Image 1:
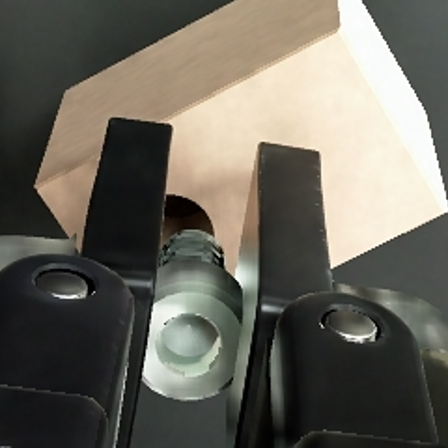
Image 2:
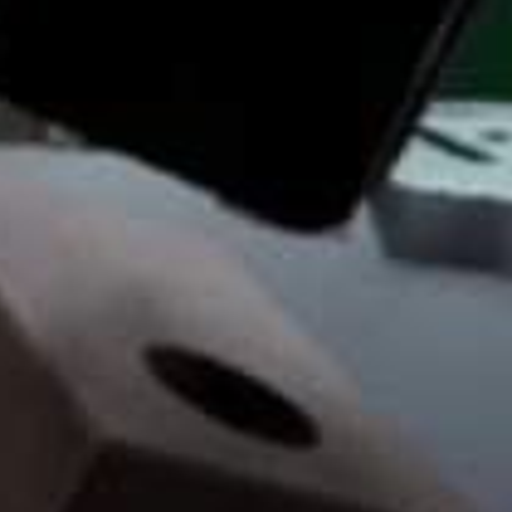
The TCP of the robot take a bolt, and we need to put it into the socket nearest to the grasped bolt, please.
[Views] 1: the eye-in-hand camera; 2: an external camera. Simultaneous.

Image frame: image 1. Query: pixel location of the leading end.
(191,261)
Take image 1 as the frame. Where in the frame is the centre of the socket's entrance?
(168,235)
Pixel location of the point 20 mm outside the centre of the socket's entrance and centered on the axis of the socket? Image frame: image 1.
(157,323)
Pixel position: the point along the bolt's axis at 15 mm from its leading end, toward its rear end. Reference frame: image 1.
(190,308)
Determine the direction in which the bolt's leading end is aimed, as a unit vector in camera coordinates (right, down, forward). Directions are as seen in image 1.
[-0.04, -0.16, 0.99]
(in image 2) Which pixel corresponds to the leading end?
(283,218)
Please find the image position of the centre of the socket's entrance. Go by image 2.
(231,395)
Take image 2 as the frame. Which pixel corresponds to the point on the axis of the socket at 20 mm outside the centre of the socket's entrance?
(406,67)
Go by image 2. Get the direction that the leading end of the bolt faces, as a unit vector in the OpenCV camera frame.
[-0.23, 0.91, 0.33]
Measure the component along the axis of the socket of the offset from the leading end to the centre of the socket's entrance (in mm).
9
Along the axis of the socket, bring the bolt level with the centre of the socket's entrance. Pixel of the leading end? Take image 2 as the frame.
(206,365)
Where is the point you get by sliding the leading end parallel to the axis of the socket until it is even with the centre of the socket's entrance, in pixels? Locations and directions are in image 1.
(195,222)
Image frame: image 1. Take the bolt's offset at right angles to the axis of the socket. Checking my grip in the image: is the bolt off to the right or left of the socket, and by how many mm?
Right, 3 mm
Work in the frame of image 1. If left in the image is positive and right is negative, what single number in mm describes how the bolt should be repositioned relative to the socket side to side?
+3 mm
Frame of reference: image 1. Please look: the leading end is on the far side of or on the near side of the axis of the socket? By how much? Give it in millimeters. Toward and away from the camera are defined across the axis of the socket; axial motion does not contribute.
2 mm to the near side
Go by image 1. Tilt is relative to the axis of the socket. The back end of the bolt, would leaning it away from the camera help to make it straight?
Yes
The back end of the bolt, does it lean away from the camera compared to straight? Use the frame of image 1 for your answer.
No
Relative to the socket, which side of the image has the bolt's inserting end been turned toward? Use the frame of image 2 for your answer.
Right
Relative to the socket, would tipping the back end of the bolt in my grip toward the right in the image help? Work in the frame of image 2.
Yes
